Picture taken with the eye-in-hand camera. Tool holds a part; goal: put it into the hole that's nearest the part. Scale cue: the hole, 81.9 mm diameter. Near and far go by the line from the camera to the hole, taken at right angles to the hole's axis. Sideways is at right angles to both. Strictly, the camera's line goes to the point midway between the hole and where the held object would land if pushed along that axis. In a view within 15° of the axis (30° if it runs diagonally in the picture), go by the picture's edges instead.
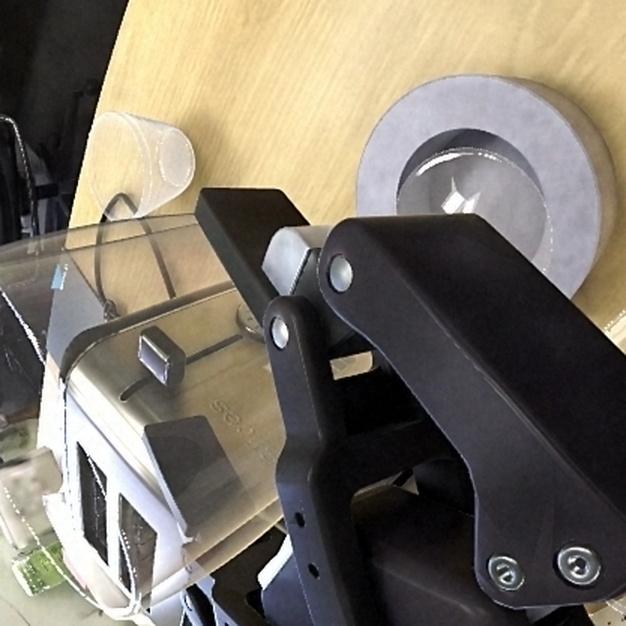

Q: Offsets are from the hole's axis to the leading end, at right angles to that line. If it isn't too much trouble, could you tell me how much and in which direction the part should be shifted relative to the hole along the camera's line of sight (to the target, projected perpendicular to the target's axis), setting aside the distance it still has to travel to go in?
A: 6.7 mm away from the camera
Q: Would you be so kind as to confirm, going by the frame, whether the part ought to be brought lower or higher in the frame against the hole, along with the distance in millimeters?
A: Higher, 11.0 mm
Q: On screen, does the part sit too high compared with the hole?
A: No
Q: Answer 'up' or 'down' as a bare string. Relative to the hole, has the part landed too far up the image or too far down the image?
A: down
